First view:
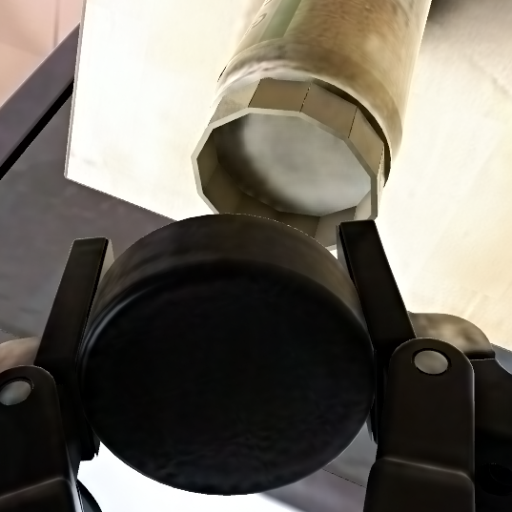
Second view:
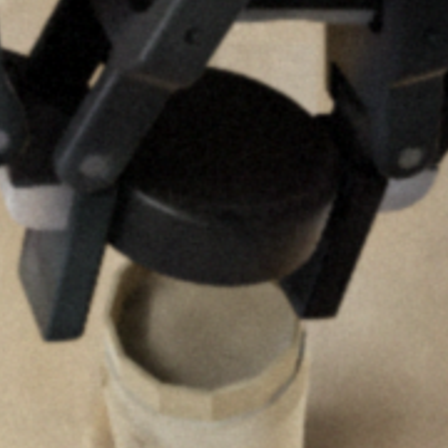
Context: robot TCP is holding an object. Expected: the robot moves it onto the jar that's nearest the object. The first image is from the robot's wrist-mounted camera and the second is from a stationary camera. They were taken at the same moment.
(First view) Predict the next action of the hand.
Tilt the object's back end 14° left and 18° farther from the camera, pivoting on its leading end. Then push it straight on.
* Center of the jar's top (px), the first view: [281, 186]
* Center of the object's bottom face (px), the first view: [226, 327]
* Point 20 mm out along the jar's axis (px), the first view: [257, 252]
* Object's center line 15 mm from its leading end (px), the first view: [226, 390]
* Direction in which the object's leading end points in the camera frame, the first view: [0.01, -0.35, 0.94]
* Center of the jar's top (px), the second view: [203, 308]
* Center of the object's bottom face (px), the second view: [197, 202]
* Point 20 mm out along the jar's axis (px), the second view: [201, 258]
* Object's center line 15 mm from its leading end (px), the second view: [215, 138]
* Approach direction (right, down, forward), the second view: [0.03, 0.45, 0.89]
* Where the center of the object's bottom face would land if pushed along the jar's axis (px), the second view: [200, 307]
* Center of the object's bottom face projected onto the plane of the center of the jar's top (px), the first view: [279, 184]

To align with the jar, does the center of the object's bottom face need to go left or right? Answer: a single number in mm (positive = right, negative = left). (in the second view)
1

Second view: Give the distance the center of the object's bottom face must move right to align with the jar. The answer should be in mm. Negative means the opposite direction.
1

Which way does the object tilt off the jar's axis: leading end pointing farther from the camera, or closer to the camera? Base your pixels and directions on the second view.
Closer

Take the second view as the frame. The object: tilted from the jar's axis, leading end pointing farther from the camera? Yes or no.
No
